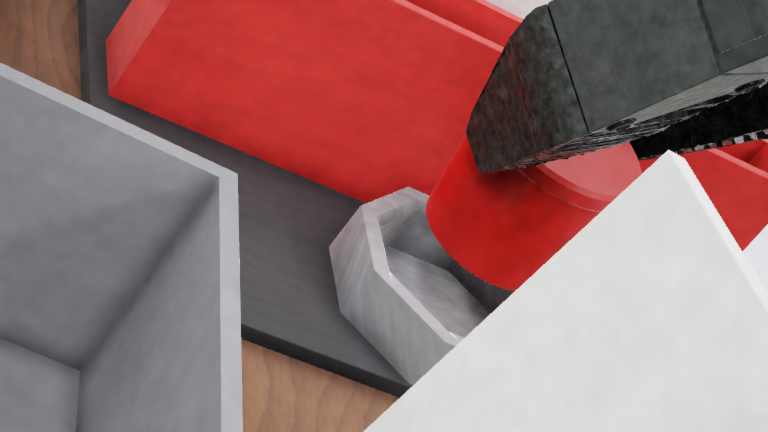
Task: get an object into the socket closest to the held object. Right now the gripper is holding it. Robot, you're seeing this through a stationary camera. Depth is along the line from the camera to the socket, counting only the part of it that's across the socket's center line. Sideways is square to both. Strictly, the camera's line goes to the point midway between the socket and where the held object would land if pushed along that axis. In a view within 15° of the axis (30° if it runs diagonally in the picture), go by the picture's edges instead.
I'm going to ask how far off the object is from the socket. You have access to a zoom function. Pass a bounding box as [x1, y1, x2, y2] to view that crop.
[270, 62, 640, 432]
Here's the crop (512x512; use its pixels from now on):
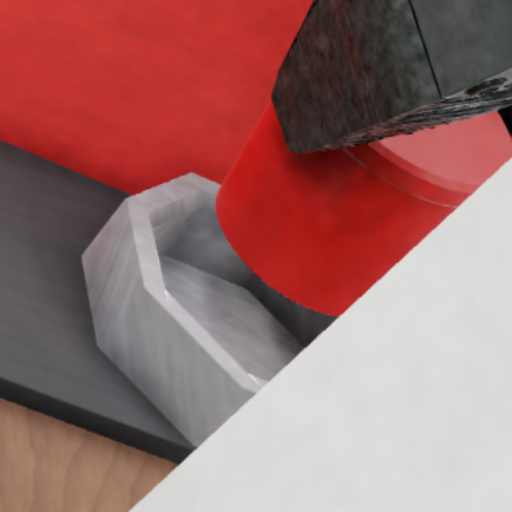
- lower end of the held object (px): (298, 245)
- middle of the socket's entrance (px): (270, 297)
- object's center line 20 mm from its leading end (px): (365, 160)
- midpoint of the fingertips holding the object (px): (355, 122)
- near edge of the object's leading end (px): (266, 285)
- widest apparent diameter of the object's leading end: 198 px
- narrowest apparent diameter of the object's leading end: 99 px
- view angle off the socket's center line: 62°
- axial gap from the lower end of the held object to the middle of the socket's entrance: 10.3 mm
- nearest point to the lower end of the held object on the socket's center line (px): (306, 254)
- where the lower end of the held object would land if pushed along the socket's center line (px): (263, 288)
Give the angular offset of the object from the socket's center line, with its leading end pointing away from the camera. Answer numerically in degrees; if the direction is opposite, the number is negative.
3
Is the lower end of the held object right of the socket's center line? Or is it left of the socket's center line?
left
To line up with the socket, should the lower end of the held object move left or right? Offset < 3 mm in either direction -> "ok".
ok
